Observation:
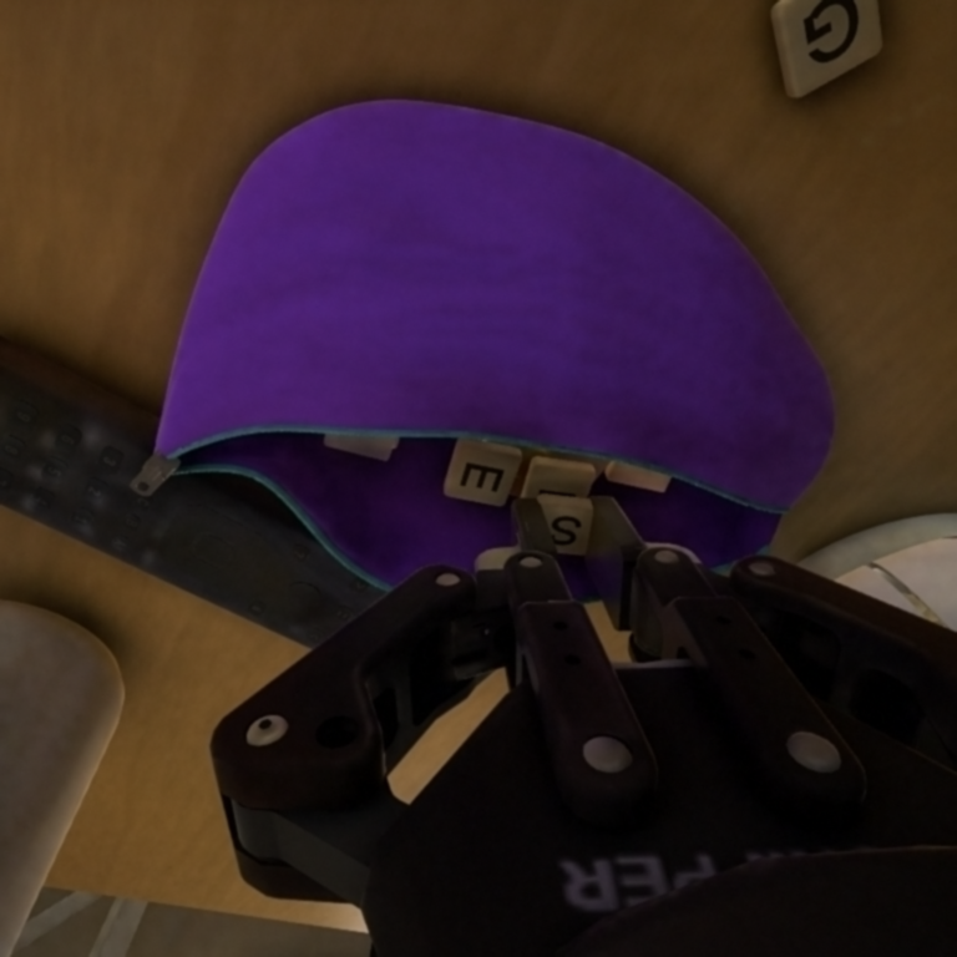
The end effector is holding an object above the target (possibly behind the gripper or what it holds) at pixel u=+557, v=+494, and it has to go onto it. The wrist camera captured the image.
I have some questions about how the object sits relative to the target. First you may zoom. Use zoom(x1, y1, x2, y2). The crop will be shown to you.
zoom(470, 410, 640, 580)
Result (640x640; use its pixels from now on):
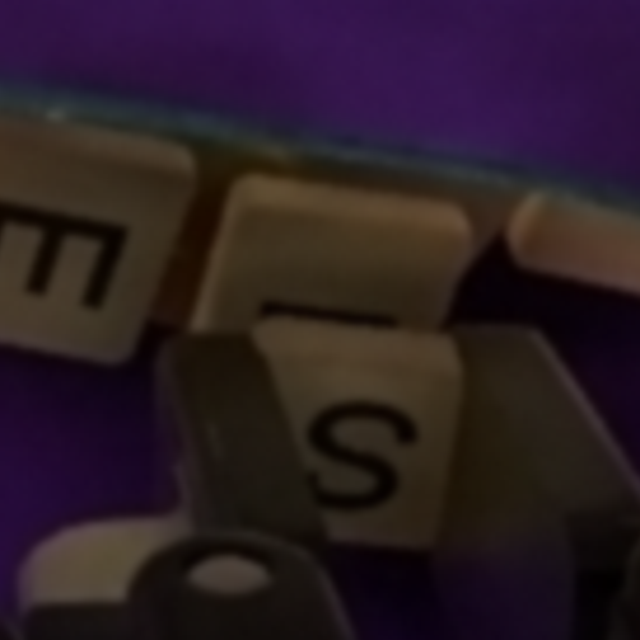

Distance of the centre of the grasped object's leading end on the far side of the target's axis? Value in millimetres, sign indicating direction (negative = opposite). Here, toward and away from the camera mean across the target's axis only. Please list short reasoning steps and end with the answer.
Leading end at [345, 415], target at [328, 318]
Gap along the axis ≈ 5.3 mm
Pushed straight on, it lands at [335, 372]
Its miss has a component of 54.3 px farther from the camera
Scale that way ≈ 9.93 px/mm
Offset = 54.3 / 9.93 = 5.5 mm
=> 5.5

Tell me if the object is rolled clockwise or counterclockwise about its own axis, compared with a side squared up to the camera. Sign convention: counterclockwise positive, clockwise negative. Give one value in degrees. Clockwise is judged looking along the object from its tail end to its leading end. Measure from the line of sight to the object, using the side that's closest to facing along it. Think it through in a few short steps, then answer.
Across its leading end, its midline runs from [228, 402] to [460, 428]
Square to the camera, that would run from [227, 440] to [465, 390]
So it's rolled about 25° clockwise
=> -25

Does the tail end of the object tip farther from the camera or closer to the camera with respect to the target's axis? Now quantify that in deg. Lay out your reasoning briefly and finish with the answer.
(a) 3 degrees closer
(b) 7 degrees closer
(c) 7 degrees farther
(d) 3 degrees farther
Leading end at [345, 415]
10 mm back along its center line: [365, 508]
If it were straight, that would be at [366, 502]
The difference has a component of 5.9 px farther from the camera
At about 10.01 px/mm, that's 5.9 / 10.01 = 0.6 mm
Its tail end leans asin(0.6 / 10) = 3° that way, so its leading end points closer to the camera
=> d

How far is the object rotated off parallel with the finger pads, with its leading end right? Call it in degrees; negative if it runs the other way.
0

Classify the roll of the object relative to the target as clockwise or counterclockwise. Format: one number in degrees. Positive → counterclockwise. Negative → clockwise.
0

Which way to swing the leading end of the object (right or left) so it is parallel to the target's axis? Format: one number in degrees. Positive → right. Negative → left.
-1
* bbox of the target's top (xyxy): [183, 202, 480, 425]
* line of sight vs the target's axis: 38 degrees
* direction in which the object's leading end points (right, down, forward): [-0.04, -0.63, 0.78]
